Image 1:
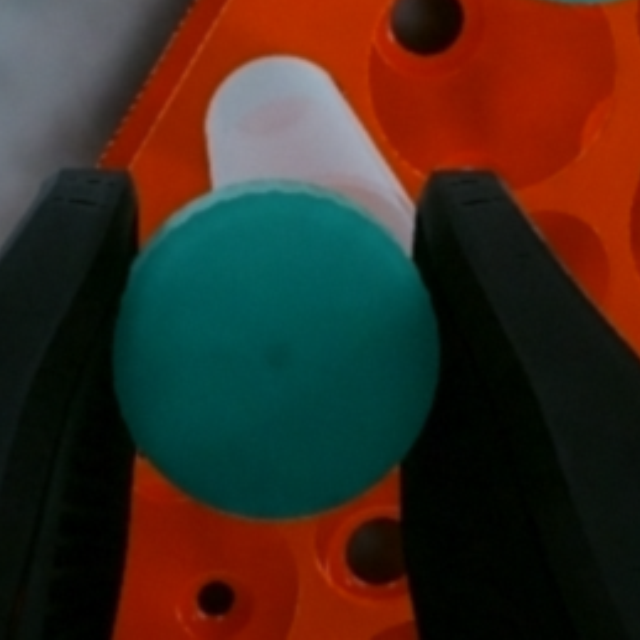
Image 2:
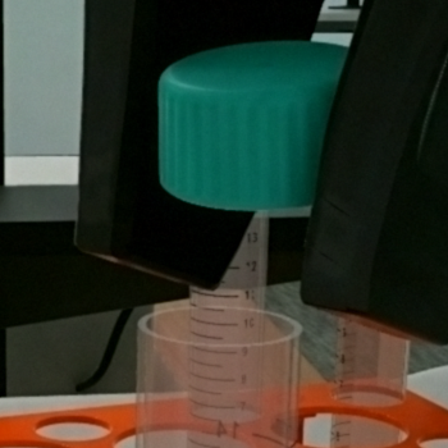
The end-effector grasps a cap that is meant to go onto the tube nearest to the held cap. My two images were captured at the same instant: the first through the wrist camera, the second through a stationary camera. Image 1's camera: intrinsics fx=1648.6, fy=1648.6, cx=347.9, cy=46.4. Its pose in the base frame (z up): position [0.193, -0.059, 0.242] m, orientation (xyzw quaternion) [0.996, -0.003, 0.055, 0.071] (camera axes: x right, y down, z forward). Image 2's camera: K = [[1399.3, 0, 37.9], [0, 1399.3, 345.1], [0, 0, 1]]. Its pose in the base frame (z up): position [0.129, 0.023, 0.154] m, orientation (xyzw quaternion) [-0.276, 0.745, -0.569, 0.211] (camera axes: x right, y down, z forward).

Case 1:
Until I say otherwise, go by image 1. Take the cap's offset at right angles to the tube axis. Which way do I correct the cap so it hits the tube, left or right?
right

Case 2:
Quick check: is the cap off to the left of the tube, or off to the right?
It's off to the left.

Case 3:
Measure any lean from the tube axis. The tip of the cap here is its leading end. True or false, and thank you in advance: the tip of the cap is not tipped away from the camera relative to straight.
False

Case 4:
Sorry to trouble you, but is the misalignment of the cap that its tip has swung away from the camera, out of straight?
Yes

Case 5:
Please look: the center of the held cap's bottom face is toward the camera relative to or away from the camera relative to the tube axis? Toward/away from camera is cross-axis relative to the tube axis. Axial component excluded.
toward
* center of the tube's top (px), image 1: (332, 279)
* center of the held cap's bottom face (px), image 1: (272, 336)
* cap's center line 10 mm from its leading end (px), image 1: (277, 355)
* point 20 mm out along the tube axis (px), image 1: (363, 364)
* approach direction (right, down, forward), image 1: [-0.11, -0.14, 0.98]
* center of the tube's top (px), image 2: (219, 325)
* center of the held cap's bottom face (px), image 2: (269, 173)
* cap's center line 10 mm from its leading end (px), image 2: (266, 71)
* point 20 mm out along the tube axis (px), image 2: (226, 129)
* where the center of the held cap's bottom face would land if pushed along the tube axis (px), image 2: (262, 336)
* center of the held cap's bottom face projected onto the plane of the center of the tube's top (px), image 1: (258, 270)

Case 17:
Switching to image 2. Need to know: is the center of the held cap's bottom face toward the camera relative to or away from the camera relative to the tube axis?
toward

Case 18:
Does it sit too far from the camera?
No.
